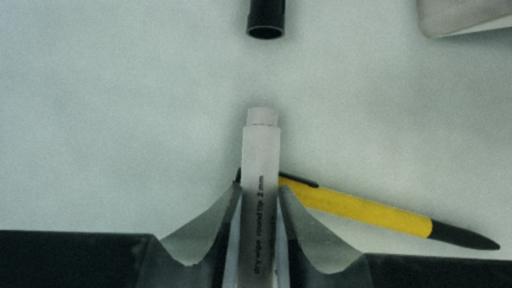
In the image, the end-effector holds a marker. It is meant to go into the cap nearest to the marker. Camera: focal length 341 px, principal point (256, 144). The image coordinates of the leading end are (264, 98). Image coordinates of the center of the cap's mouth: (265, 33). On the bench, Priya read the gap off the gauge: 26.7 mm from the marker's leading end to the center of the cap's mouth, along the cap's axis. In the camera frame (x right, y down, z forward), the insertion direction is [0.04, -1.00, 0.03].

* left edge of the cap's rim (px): (248, 32)
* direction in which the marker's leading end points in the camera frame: [0.05, -0.99, 0.13]
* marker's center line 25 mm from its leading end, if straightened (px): (261, 156)
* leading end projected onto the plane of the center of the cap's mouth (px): (266, 37)
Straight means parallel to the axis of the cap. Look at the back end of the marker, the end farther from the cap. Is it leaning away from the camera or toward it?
Toward it
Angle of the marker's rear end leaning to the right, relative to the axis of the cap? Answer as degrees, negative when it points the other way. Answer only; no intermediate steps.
0
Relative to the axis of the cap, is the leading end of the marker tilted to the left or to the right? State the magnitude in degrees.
0°
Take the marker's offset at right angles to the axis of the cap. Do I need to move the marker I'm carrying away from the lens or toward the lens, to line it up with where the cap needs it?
I need to move it toward the lens.
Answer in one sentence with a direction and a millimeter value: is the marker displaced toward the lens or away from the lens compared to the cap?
It is displaced 5 mm away from the lens.
